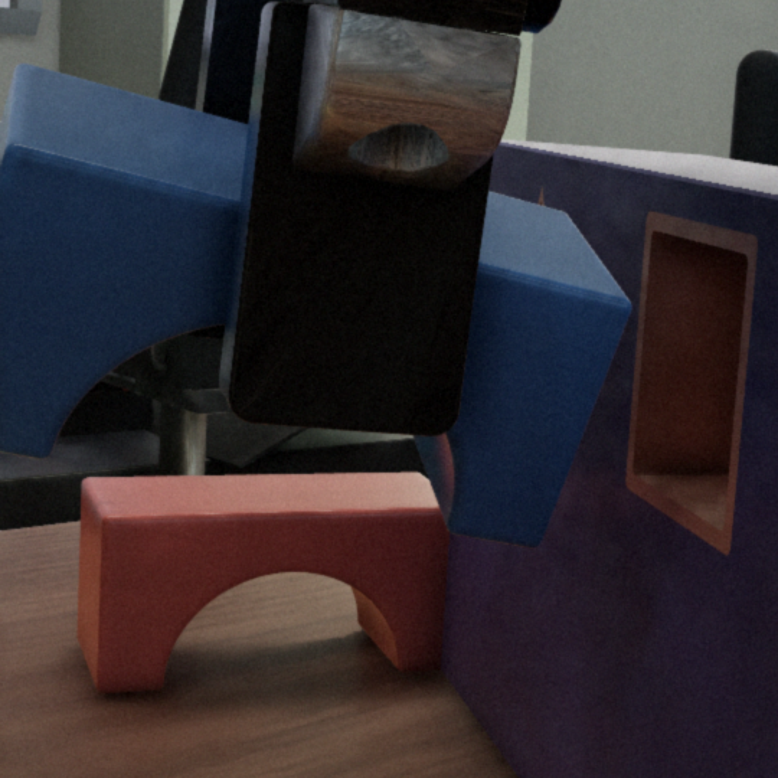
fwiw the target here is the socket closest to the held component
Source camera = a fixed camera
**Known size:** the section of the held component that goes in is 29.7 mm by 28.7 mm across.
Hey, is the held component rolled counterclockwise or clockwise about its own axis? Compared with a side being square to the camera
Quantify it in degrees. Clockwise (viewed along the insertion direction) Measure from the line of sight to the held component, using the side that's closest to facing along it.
Clockwise, 21°
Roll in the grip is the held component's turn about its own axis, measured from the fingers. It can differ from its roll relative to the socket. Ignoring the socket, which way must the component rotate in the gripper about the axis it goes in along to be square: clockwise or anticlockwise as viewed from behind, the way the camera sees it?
anticlockwise
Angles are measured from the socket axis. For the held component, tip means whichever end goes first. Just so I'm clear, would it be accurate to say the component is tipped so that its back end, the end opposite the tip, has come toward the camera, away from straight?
Yes
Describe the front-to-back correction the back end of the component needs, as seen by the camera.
Leaning away from the camera
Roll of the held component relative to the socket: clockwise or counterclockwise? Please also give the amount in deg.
Clockwise, 15°
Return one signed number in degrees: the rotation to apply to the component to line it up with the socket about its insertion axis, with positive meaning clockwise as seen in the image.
-15
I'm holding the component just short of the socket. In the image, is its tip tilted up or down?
Down
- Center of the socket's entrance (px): [685, 372]
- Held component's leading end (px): [555, 375]
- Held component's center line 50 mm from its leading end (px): [85, 265]
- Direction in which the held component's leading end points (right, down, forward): [0.87, 0.22, 0.44]
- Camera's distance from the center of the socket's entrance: 19.6 cm
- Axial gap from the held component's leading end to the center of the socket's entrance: 16 mm
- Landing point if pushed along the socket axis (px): [685, 377]
